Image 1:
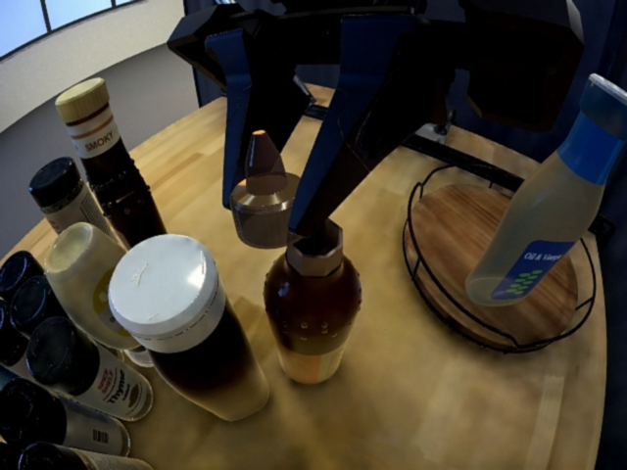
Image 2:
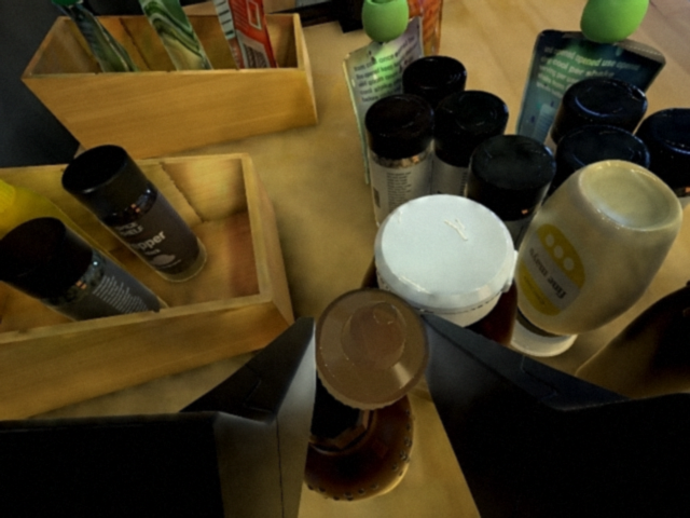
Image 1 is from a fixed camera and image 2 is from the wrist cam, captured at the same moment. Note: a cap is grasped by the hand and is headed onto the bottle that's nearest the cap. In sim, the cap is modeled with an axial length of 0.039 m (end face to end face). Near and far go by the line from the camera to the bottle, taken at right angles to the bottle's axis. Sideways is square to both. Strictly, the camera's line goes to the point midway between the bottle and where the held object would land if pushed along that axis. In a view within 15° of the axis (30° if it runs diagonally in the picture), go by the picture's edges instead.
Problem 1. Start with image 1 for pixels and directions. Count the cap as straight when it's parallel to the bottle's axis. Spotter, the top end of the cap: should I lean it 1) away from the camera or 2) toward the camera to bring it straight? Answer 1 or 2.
2

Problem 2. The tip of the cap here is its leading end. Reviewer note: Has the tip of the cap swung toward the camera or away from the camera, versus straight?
The tip has swung 11° toward the camera.

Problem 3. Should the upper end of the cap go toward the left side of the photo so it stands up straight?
No

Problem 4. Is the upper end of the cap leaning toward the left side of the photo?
Yes

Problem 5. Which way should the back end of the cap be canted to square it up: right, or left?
It should be canted right.

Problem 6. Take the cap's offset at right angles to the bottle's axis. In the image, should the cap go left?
No

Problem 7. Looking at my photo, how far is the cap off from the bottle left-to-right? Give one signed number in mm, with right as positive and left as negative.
-16.6 mm

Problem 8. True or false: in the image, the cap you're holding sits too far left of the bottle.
True
